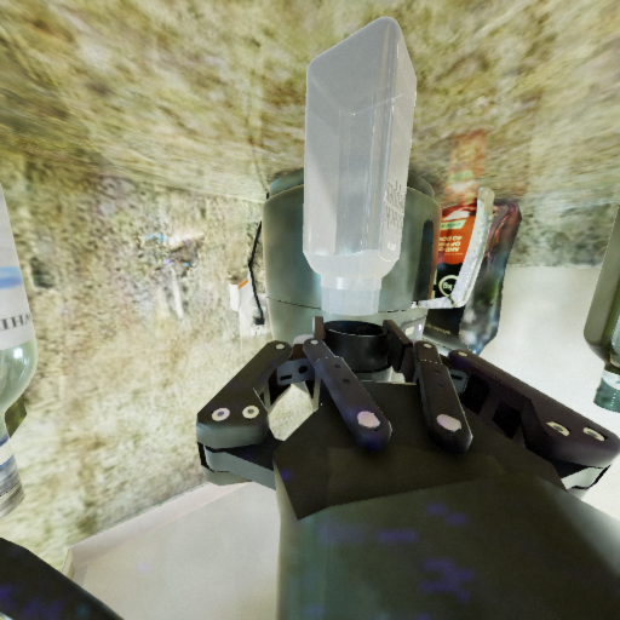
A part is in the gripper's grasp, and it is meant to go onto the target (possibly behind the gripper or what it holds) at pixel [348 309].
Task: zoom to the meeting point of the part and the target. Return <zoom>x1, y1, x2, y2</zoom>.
<zoom>280, 270, 410, 400</zoom>
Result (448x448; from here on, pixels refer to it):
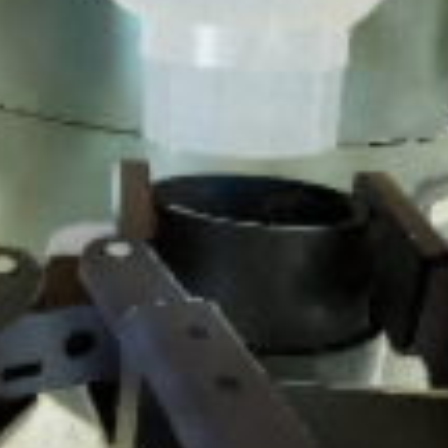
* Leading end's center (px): [258, 195]
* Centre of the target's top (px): [236, 136]
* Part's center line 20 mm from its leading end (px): [251, 289]
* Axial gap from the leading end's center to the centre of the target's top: 10.1 mm
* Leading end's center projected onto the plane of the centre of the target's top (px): [262, 147]
